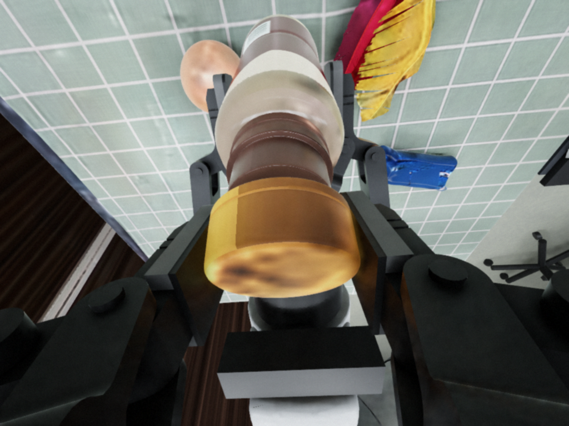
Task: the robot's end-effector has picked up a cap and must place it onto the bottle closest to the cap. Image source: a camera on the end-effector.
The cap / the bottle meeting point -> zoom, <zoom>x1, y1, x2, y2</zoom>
<zoom>160, 100, 390, 330</zoom>
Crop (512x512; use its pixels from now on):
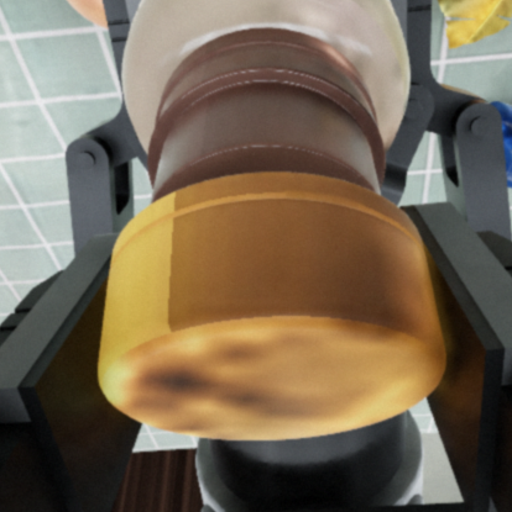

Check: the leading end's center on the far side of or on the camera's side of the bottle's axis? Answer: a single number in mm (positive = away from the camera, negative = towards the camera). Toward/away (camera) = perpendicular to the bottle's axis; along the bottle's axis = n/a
-2.2

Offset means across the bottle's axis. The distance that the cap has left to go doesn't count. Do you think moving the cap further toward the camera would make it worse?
Yes

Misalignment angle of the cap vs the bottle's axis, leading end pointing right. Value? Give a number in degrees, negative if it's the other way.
-1

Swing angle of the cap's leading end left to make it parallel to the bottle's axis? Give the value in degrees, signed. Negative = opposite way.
-1

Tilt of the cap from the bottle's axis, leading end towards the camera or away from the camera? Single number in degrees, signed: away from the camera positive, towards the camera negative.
-9

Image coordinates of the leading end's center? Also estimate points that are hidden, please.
[268, 274]

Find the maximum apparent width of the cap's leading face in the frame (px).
311 px

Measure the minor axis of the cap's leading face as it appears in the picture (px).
169 px

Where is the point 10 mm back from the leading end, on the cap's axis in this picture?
[272, 344]

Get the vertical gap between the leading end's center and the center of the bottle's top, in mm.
7.8 mm

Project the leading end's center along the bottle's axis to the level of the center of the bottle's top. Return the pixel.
[268, 232]
